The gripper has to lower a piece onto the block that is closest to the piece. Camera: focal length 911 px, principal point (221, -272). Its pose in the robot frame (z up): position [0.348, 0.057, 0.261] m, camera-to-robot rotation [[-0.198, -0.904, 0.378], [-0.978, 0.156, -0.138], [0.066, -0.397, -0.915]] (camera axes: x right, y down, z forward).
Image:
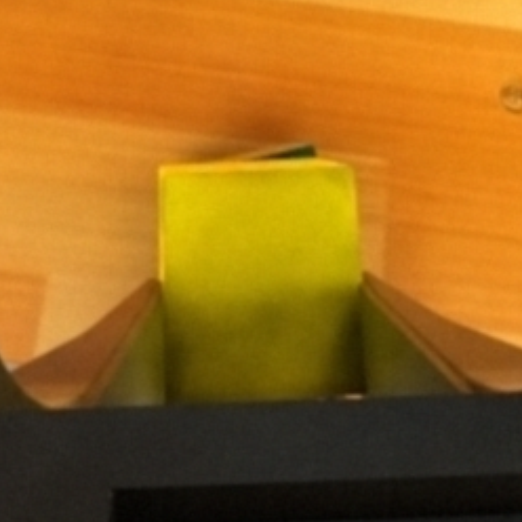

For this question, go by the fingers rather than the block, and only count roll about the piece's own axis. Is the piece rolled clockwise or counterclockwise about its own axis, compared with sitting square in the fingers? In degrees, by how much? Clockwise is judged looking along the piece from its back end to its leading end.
0 deg
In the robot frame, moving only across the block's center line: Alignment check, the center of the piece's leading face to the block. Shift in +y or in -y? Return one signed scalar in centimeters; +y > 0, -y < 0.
-0.3
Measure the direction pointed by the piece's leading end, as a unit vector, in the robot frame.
[0.01, 0.01, -1.00]
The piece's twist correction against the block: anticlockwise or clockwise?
The twist correction is anticlockwise.
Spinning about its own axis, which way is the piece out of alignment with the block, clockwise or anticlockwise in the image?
It's out clockwise.
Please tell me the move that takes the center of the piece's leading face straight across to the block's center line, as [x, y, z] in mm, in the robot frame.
[-0.2, -3.0, 0.0]
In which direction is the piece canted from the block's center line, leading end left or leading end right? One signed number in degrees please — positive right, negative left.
-1
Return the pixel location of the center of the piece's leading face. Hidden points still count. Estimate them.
(244, 254)
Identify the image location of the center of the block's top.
(257, 247)
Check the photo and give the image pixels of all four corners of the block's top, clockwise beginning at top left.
(164, 178), (316, 143), (355, 320), (193, 362)
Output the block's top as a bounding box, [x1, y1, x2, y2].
[164, 143, 355, 362]
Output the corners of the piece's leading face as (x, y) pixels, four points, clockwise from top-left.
(159, 165), (320, 158), (334, 348), (161, 360)
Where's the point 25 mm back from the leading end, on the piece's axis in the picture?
(261, 278)
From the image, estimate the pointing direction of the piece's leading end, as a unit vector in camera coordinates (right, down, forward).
[-0.08, 0.39, 0.92]
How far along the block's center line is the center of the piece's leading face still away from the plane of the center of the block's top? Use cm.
Hard to tell when looking along the axis: probably 0 to 1.9 cm. A side view would settle it.
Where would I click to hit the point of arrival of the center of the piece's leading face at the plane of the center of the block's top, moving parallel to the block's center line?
(241, 250)
